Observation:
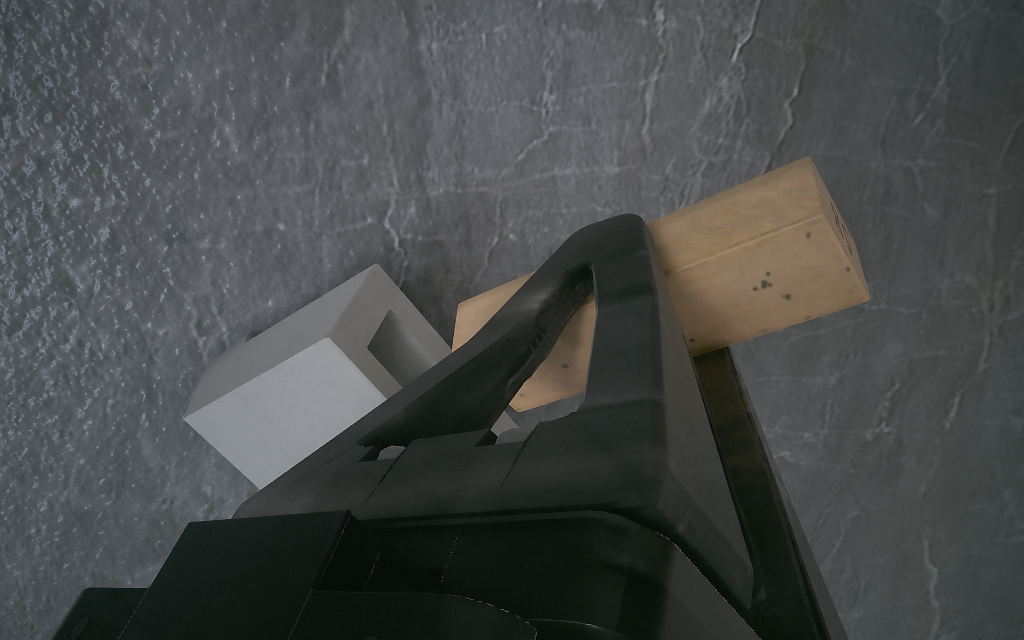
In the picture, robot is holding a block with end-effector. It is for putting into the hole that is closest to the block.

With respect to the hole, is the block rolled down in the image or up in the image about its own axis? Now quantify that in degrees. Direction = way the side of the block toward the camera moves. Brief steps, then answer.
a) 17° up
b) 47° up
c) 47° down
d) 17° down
Across its leading end, its midline runs from (485, 387) to (491, 332)
Matched to the hole, that would run from (479, 380) to (496, 339)
So it's rolled about 17° down in the image
So: d
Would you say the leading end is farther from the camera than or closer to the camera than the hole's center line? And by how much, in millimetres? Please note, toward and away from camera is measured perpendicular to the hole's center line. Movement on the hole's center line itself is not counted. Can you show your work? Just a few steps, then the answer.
Leading end at (488, 359), hole at (414, 367)
Gap along the axis ≈ 17.4 mm
Pushed straight in, it lands at (429, 387)
Its miss has a component of 5.0 px farther from the camera
Scale that way ≈ 2.64 px/mm
Offset = 5.0 / 2.64 = 1.9 mm
So: 1.9 mm farther
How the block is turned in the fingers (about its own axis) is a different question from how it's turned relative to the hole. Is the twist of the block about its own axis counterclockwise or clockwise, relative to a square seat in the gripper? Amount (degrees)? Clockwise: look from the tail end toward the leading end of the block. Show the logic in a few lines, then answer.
Across its leading end, its midline runs from (485, 387) to (491, 332)
Square in the fingers, that would run from (482, 384) to (494, 335)
So it's rolled about 8° counterclockwise
So: 8° counterclockwise
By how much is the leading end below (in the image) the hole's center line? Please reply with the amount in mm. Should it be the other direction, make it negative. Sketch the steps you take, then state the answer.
Leading end at (488, 359), hole at (414, 367)
Gap along the axis ≈ 17.4 mm
Pushed straight in, it lands at (429, 387)
Its miss has a component of 24.3 px down in the image
Scale that way ≈ 4.41 px/mm
Offset = 24.3 / 4.41 = 5.5 mm
So: 5.5
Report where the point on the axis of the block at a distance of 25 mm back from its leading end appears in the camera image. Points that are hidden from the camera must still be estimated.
(587, 322)
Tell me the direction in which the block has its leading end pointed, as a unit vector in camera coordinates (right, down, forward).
[-0.81, 0.32, 0.49]
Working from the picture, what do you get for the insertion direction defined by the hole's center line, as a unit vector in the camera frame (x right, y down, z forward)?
[-0.79, 0.39, 0.48]
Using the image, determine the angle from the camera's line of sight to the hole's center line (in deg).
53
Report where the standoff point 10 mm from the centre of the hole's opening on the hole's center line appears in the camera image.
(447, 351)
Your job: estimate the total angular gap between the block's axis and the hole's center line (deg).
5
